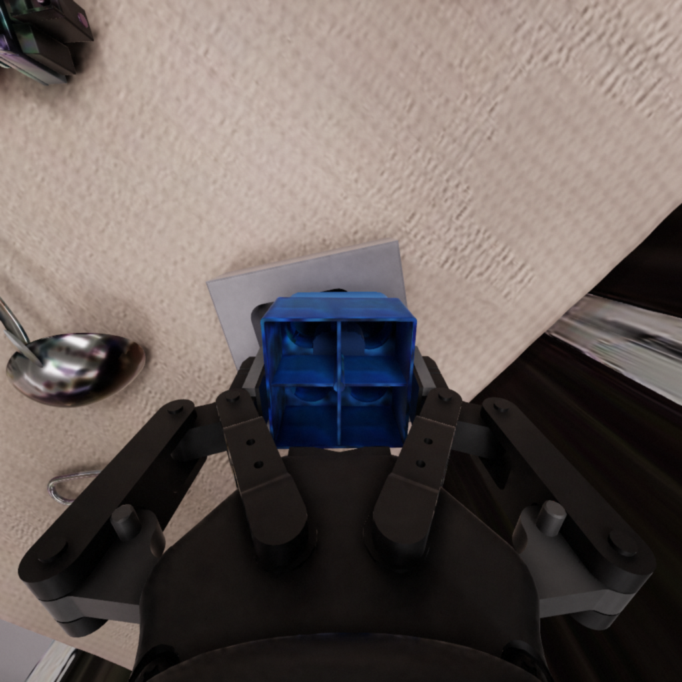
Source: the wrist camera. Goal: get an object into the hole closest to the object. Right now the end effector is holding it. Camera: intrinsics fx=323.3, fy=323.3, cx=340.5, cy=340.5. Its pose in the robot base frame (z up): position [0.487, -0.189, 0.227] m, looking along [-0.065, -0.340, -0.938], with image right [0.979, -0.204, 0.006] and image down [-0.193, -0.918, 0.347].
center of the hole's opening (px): [310, 346]
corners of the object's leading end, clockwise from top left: [285, 292], [391, 291], [386, 387], [291, 388]
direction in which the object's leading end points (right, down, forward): [-0.01, -0.34, 0.94]
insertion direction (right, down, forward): [-0.01, -0.35, 0.94]
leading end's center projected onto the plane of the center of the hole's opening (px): [338, 342]
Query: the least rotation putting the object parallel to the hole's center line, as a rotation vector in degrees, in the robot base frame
[0, 0, 0]
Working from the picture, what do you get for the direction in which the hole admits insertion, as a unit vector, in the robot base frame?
[0.00, 0.00, -1.00]
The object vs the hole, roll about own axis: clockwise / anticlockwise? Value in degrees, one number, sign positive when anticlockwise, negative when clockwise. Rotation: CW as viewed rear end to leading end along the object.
-12
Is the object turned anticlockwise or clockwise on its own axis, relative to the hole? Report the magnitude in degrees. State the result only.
12° clockwise
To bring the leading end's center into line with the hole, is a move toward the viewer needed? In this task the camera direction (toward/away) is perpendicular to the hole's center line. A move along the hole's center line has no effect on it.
no
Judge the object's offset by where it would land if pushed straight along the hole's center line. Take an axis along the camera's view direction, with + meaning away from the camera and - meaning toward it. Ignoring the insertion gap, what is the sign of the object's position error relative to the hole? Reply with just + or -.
-
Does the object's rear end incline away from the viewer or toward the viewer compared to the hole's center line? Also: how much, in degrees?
0°
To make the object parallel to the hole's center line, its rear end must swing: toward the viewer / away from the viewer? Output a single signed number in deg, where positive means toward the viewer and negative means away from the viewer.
0
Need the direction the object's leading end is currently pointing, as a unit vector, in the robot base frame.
[0.00, -0.01, -1.00]
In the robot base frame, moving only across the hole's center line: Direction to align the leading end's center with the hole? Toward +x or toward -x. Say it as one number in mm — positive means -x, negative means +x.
+17
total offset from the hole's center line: 17 mm
